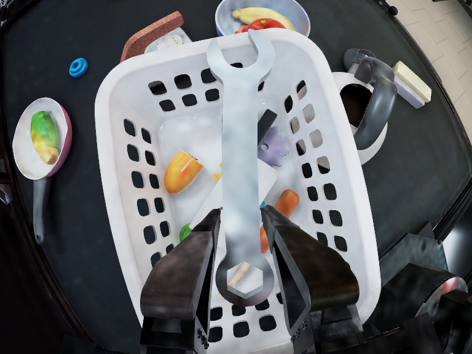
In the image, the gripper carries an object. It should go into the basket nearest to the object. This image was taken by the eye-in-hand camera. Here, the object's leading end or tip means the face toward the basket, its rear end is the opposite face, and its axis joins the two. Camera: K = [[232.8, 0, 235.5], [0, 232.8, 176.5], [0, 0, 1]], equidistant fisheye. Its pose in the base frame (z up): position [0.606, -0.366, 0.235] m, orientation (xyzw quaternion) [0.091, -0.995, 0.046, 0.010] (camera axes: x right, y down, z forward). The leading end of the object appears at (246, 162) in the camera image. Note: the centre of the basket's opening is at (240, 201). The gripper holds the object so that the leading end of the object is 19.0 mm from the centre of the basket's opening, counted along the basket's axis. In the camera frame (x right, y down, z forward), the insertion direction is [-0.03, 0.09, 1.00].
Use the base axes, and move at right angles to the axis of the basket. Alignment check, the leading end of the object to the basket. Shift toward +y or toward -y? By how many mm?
+y, 25 mm
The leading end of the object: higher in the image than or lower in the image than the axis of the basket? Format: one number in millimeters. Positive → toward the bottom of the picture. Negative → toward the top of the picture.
-24
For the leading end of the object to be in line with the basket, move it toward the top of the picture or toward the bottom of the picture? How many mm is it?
Down, 24 mm
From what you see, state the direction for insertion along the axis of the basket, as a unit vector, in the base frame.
[0.00, 0.00, -1.00]
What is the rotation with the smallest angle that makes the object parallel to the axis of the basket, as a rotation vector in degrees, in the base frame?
[4, -3, 0]
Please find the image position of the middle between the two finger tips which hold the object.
(241, 209)
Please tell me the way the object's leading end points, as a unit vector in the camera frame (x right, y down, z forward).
[0.03, 0.02, 1.00]
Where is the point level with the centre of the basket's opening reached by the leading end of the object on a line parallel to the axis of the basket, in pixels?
(244, 166)
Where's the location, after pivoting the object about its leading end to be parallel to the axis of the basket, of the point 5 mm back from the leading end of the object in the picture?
(247, 161)
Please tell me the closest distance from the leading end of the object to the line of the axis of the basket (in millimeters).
25 mm
